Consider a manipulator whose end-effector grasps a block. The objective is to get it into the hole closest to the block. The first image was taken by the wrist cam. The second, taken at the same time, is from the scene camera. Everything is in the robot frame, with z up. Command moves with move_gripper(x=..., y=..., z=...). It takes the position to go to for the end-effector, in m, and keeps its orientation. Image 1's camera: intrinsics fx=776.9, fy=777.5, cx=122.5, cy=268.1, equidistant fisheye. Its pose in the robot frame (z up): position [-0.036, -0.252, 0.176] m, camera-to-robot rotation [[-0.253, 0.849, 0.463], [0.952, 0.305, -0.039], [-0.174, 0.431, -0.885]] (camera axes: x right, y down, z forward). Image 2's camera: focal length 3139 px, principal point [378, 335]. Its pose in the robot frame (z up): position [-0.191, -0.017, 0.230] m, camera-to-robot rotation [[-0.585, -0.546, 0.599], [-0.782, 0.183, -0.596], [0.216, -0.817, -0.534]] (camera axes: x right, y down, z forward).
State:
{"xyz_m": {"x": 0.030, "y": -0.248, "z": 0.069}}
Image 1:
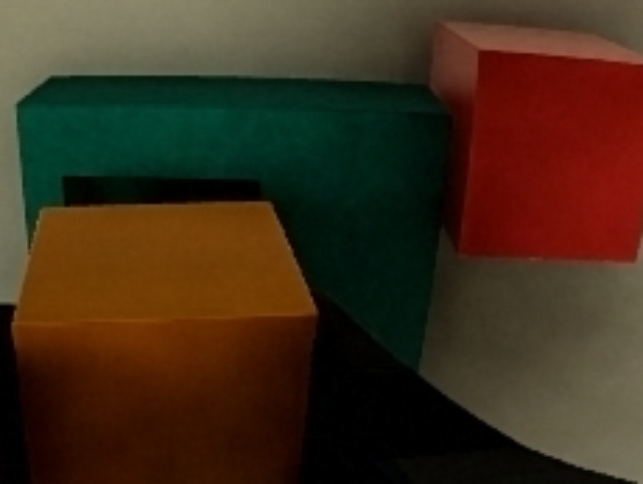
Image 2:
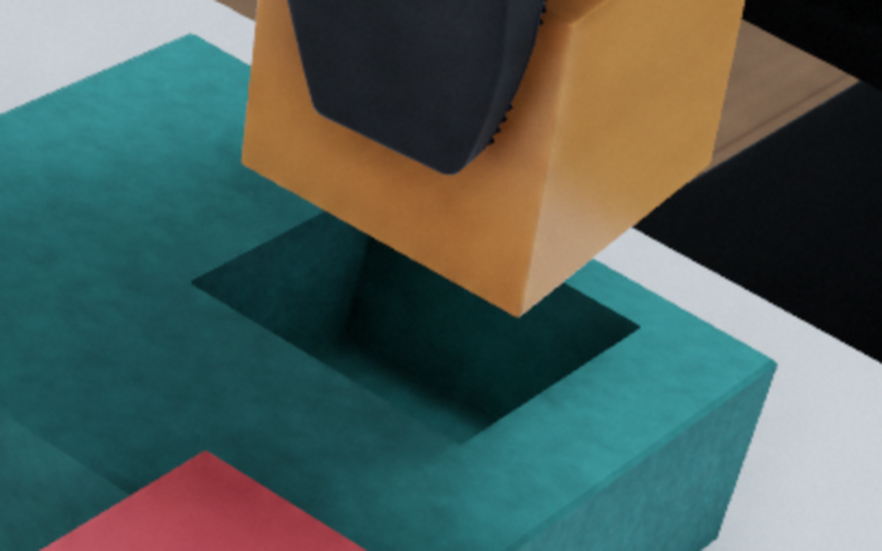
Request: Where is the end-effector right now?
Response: {"x": 0.030, "y": -0.248, "z": 0.069}

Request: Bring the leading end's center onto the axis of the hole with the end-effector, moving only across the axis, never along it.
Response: move_gripper(x=0.034, y=-0.249, z=0.069)

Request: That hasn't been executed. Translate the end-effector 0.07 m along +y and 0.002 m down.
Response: move_gripper(x=0.030, y=-0.178, z=0.067)
